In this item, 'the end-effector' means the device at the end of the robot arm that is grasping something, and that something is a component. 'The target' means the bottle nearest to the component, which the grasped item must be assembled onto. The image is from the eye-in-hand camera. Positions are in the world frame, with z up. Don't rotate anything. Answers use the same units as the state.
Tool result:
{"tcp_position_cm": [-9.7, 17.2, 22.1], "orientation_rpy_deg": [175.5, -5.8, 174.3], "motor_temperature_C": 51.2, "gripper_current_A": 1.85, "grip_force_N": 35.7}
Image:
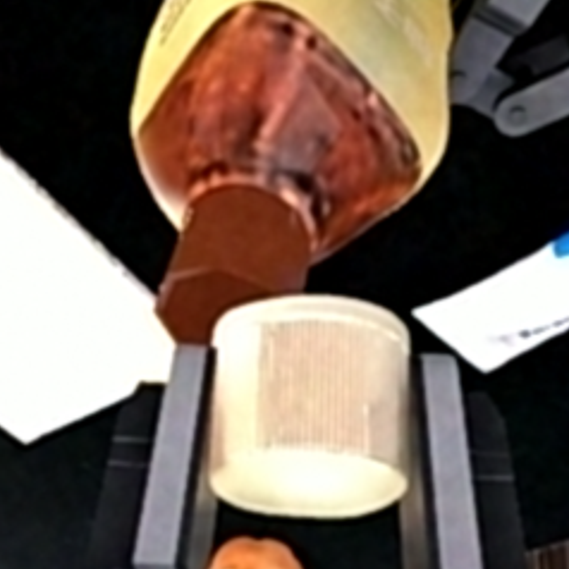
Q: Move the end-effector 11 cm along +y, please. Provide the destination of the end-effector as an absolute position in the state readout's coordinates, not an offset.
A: [-9.7, 28.2, 22.1]
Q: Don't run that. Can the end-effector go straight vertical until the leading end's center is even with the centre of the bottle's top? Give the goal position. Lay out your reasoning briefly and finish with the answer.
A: Now at [-9.7, 17.2, 22.1]
Move by [0.0, 0.0, -0.5]
x: -9.7 + 0.0 = -9.7
y: 17.2 + 0.0 = 17.2
z: 22.1 - 0.5 = 21.6
=> [-9.7, 17.2, 21.6]
